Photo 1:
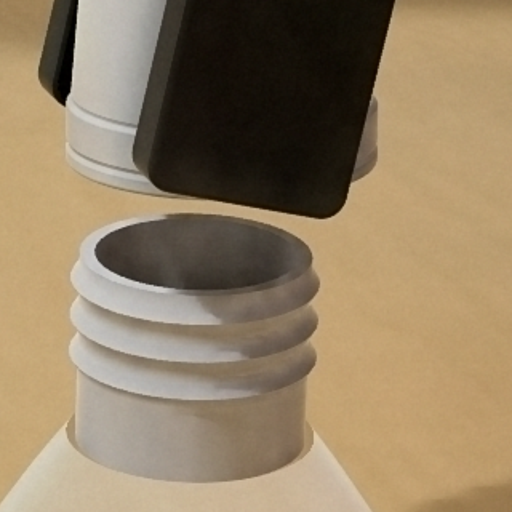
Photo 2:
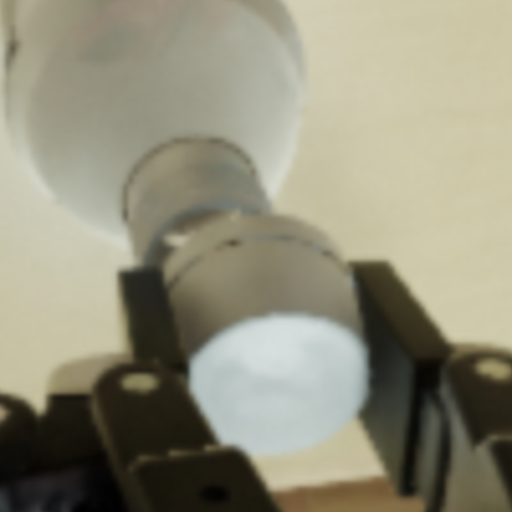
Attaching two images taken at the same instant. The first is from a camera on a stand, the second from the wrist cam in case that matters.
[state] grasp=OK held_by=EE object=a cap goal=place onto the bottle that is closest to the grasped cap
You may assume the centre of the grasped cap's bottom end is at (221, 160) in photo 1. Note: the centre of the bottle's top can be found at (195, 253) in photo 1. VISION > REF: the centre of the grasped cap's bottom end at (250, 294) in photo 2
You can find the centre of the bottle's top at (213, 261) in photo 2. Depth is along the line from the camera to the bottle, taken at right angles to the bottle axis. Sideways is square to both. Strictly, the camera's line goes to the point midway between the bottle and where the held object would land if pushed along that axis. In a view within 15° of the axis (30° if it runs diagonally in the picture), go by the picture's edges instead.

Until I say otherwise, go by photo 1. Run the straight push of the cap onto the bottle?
No. Swing the cap's tail end 4° to the near side, pivoting on its leading end. Shift the cap 2.4 mm left and 3.3 mm to the far side. Then push it straight on.
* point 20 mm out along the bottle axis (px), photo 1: (201, 75)
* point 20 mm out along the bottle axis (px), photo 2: (238, 333)
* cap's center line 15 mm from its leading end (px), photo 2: (265, 353)
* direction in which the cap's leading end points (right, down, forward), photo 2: [-0.04, -0.62, 0.78]
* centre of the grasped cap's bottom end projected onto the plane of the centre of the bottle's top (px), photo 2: (235, 254)
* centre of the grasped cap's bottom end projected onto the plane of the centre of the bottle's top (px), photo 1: (217, 265)
